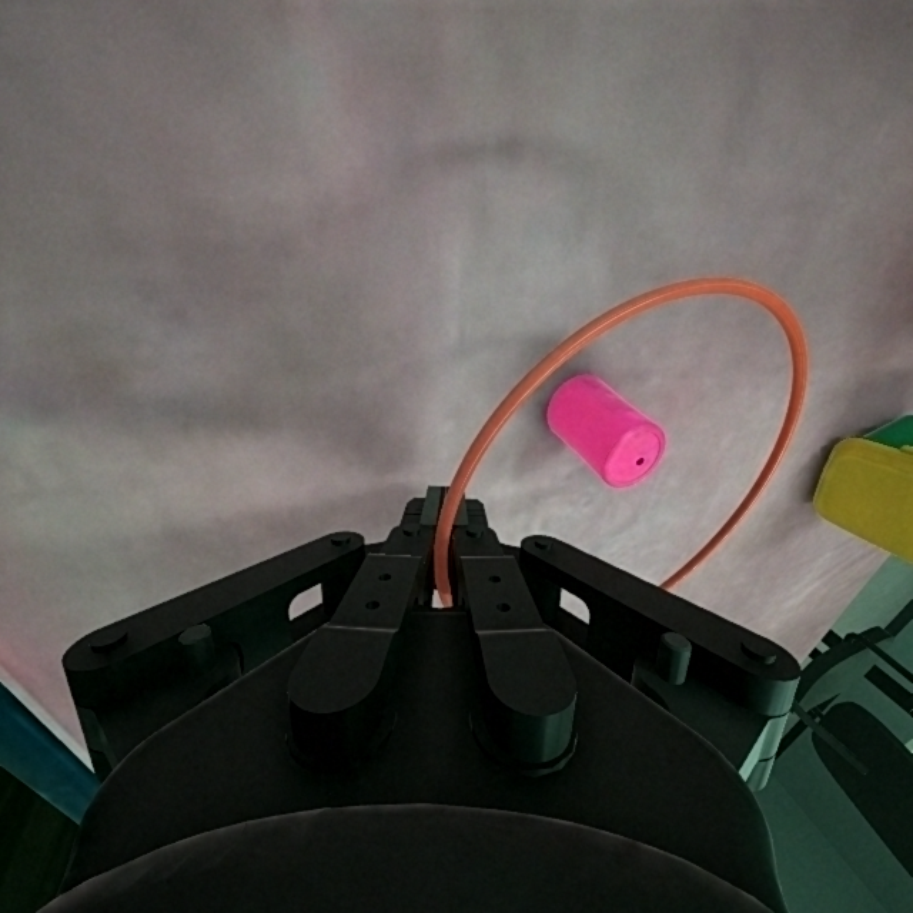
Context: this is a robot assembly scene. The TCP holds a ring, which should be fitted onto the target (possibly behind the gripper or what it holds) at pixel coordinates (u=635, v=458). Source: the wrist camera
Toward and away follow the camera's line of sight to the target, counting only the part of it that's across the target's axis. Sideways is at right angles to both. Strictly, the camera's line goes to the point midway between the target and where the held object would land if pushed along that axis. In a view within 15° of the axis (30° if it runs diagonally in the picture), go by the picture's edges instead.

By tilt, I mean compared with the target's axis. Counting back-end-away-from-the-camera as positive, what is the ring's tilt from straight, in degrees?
3 degrees
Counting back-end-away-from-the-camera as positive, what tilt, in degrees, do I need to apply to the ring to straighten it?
-3 degrees
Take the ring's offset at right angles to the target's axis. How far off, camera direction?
2.8 mm too close to the camera.
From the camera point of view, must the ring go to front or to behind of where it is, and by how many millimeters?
To behind, 2.8 mm
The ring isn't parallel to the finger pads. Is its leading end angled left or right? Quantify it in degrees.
Unclear from this view: somewhere between 39 degrees left and 9 degrees left. A closer look or another angle would help.
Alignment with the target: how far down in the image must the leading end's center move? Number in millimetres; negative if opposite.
-13.1
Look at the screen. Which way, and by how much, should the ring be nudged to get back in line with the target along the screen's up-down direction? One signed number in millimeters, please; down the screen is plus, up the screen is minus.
-13.1 mm
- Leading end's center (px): [629, 501]
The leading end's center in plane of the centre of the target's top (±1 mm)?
No
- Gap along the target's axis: 12.9 mm
